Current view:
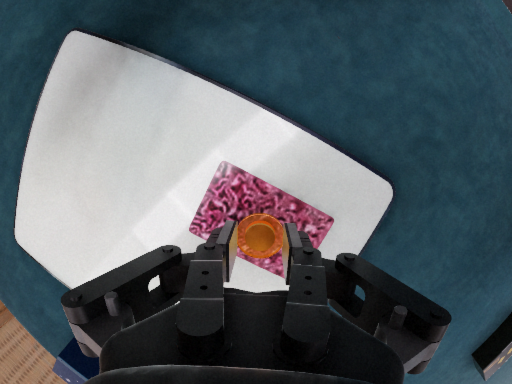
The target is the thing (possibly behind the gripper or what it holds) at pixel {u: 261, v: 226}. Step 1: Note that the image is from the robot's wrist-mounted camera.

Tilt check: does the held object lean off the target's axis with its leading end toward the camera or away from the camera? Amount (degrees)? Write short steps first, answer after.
If it were straight, the held object would be seen about 21° from end-on
It's seen about 26° from end-on
Its rear end leans 26 - 21 = 5° away from the camera, so its leading end points toward the camera
Answer: Toward, 5°
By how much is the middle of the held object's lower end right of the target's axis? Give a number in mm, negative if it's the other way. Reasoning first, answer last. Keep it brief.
Leading end at (260, 234), target at (261, 226)
Gap along the axis ≈ 17.2 mm
Pushed straight on, it lands at (260, 225)
Its miss has a component of 0.6 px left
Scale that way ≈ 1.47 px/mm
Offset = 0.6 / 1.47 = 0.4 mm
Answer: -0.4
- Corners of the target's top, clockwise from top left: (222, 158), (336, 219), (294, 283), (187, 230)
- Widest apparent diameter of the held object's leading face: 48 px
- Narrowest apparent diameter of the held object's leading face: 43 px
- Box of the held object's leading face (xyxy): [236, 212, 283, 254]
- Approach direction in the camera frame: [0.03, -0.20, 0.98]
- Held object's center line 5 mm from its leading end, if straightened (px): (260, 237)
